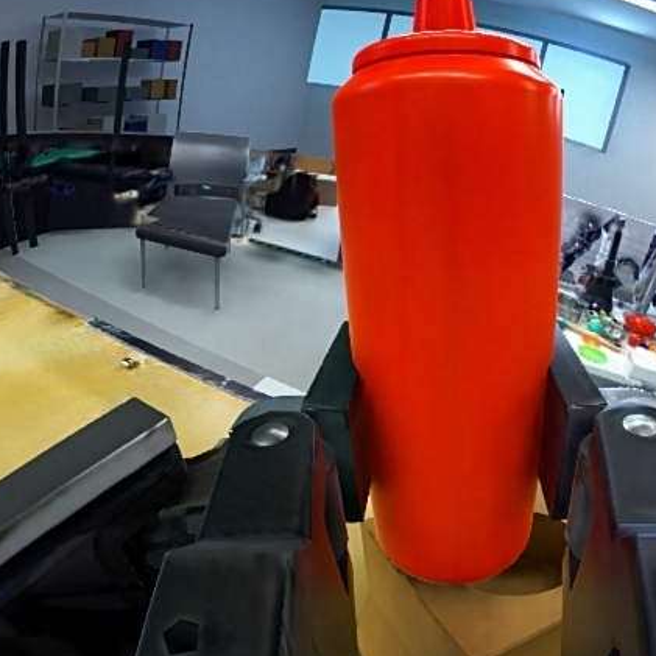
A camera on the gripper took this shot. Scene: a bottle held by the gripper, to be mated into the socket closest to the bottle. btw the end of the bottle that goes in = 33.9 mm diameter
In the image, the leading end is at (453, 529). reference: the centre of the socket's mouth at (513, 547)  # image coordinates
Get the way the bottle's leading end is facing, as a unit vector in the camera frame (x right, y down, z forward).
[0.03, 0.92, 0.40]

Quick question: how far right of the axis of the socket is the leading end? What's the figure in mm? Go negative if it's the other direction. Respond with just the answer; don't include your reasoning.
-14

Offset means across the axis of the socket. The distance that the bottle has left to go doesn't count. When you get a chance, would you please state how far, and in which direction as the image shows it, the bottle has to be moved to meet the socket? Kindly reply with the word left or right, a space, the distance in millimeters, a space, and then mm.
right 14 mm

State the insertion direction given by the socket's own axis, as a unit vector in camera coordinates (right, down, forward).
[0.04, 0.98, 0.19]

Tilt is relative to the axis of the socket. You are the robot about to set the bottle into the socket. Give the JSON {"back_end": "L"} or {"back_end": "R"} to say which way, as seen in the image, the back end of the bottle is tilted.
{"back_end": "R"}

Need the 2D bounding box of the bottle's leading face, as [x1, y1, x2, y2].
[378, 482, 527, 588]

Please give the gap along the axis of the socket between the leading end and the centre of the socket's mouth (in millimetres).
8 mm

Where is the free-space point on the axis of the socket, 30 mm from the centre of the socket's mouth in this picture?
(518, 431)

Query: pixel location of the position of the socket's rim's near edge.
(516, 595)

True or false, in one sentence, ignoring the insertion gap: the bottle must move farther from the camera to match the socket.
True, it must move farther from the camera.

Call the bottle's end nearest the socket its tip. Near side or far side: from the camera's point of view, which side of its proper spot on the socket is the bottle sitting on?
Near side

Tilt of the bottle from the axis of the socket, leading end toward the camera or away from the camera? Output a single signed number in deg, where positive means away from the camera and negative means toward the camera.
12.3

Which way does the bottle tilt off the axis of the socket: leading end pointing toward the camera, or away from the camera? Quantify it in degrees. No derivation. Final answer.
Away, 12.3 deg

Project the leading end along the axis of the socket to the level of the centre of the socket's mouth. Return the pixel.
(453, 559)

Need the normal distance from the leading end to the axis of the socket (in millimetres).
15 mm

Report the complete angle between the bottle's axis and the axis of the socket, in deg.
12.4 deg
